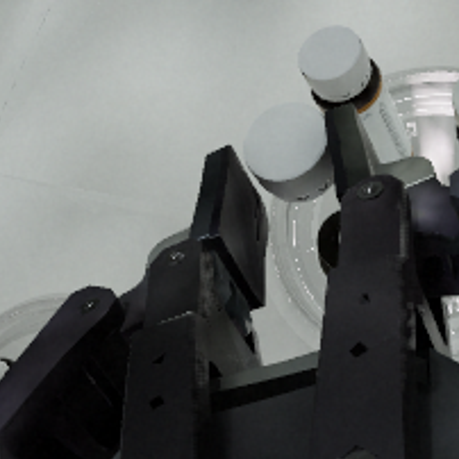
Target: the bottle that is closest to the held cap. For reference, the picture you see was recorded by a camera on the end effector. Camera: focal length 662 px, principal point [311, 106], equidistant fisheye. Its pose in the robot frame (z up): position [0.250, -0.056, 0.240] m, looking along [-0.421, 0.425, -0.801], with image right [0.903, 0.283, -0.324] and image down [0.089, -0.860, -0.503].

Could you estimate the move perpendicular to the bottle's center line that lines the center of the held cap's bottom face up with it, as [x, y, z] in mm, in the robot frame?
[5.9, -8.0, 0.0]
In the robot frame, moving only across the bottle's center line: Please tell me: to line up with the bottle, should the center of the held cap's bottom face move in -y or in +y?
-y
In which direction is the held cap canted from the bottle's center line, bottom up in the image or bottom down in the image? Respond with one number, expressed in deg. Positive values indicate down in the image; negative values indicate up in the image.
0
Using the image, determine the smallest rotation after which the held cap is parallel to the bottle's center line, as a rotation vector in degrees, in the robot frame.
[1, -2, 0]
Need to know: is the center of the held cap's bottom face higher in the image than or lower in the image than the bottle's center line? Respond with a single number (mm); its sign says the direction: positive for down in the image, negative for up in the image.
-9
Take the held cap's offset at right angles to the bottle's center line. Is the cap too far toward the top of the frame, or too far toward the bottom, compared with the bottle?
Too far toward the top
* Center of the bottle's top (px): [347, 237]
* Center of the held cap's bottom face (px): [302, 165]
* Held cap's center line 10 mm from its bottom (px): [289, 146]
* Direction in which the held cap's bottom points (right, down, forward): [0.29, 0.51, 0.81]
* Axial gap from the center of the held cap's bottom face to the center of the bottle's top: 29 mm
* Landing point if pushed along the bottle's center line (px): [335, 208]
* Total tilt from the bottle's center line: 2°
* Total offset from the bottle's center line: 10 mm
